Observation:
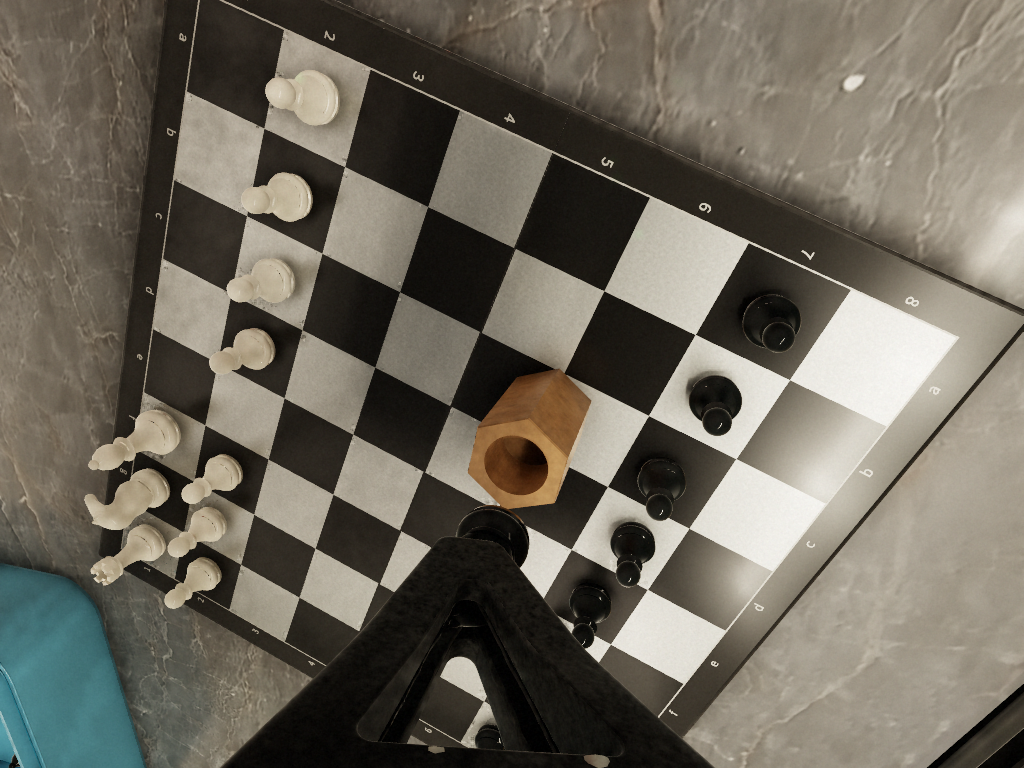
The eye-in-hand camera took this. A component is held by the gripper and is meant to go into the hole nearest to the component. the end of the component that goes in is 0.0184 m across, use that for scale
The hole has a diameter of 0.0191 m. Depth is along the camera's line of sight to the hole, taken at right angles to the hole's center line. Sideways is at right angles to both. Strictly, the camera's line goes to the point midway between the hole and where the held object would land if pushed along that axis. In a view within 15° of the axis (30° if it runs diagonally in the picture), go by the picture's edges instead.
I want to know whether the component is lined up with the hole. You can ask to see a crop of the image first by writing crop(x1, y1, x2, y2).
crop(320, 400, 640, 720)
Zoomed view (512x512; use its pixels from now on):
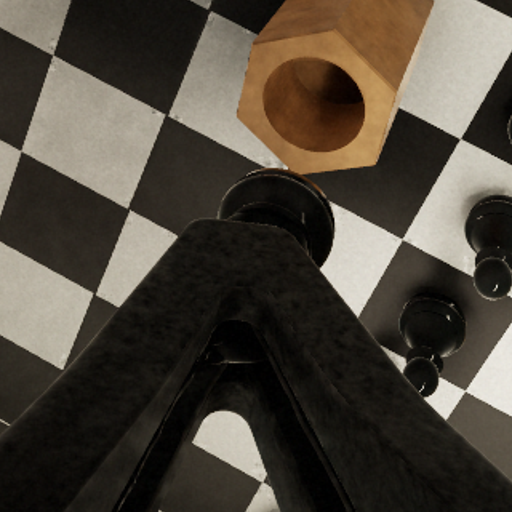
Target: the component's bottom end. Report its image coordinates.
[282, 213]
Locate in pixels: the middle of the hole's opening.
[313, 105]
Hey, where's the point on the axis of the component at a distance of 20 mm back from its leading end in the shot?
[241, 295]
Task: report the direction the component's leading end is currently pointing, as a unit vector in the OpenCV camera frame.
[0.26, -0.35, 0.90]
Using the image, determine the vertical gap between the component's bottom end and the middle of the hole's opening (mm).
26
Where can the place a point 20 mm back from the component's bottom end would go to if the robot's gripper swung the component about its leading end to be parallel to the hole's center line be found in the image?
[240, 294]
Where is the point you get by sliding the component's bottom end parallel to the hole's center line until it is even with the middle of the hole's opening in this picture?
[323, 134]
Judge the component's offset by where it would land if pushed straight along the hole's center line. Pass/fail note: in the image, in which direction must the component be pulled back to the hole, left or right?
Left
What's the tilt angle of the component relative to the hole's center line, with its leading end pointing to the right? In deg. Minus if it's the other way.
-1
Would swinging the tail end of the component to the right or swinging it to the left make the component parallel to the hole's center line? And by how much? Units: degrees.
1 deg left
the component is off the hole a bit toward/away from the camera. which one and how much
away, 4 mm
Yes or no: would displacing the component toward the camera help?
Yes
